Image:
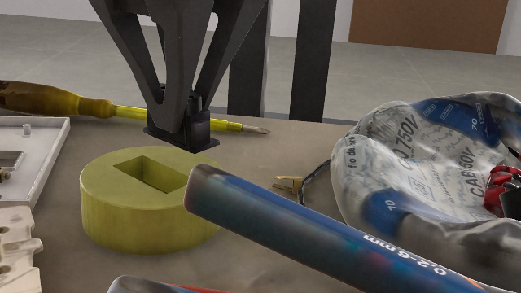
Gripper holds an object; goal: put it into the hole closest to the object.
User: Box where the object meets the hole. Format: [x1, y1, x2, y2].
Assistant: [50, 60, 270, 280]
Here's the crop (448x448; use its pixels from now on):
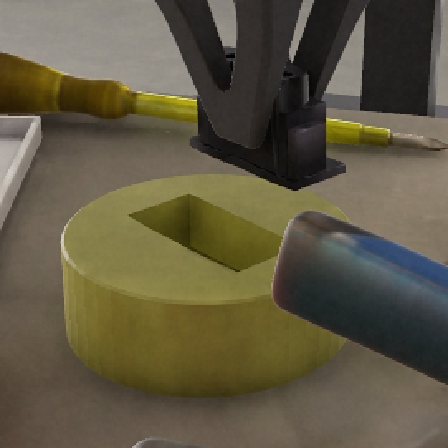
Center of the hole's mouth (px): [211, 230]
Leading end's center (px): [265, 159]
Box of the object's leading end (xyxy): [187, 130, 345, 192]
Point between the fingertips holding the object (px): [262, 132]
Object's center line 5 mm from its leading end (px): [265, 141]
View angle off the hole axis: 64°
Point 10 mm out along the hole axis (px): [211, 195]
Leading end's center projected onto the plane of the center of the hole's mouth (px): [264, 216]

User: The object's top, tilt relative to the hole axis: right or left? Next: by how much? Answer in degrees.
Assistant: Left, 1°

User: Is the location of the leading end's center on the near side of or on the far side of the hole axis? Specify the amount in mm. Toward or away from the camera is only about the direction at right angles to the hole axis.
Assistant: Far side, 8.6 mm

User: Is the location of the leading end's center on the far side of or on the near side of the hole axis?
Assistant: Far side

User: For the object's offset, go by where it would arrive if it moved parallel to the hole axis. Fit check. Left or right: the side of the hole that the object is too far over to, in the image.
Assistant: Right

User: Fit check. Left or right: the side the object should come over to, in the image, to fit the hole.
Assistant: Left
